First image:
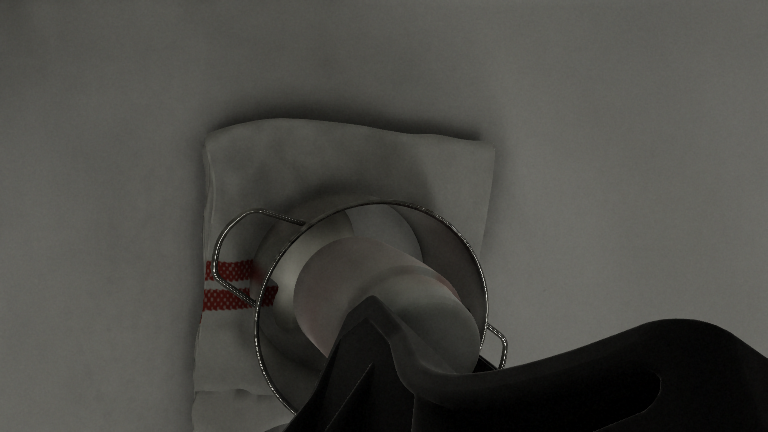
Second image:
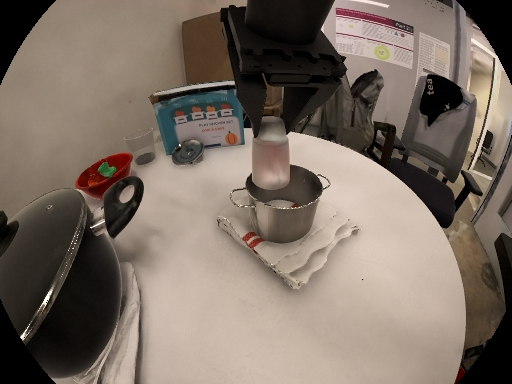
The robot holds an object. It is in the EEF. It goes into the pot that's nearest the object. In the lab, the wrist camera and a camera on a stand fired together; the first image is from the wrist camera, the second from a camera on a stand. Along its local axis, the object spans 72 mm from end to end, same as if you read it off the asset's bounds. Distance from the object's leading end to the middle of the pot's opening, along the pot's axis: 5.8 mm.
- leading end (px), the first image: (354, 295)
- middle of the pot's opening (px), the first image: (377, 321)
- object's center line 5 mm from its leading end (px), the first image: (357, 299)
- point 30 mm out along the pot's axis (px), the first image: (403, 347)
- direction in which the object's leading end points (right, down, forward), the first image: [-0.28, -0.15, 0.95]
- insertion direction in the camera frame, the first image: [-0.30, -0.12, 0.95]
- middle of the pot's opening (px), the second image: (284, 182)
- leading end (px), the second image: (270, 178)
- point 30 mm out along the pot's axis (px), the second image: (285, 160)
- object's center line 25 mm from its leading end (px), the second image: (271, 160)
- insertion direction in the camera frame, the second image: [0.03, 0.80, 0.59]
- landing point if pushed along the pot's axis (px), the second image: (270, 182)
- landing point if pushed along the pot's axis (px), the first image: (350, 291)
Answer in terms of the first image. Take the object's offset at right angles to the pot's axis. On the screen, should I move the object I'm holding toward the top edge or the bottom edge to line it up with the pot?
bottom
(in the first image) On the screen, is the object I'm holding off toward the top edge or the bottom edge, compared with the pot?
top
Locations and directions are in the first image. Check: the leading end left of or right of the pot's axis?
left
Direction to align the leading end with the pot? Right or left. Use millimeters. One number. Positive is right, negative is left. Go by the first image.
10.8
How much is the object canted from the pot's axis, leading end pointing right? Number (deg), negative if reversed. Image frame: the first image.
1
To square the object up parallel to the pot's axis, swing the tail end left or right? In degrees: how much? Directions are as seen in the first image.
1 deg right
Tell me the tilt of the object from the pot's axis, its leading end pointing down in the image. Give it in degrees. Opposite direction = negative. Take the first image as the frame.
-2
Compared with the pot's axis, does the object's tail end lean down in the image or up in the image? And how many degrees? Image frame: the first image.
2 deg down
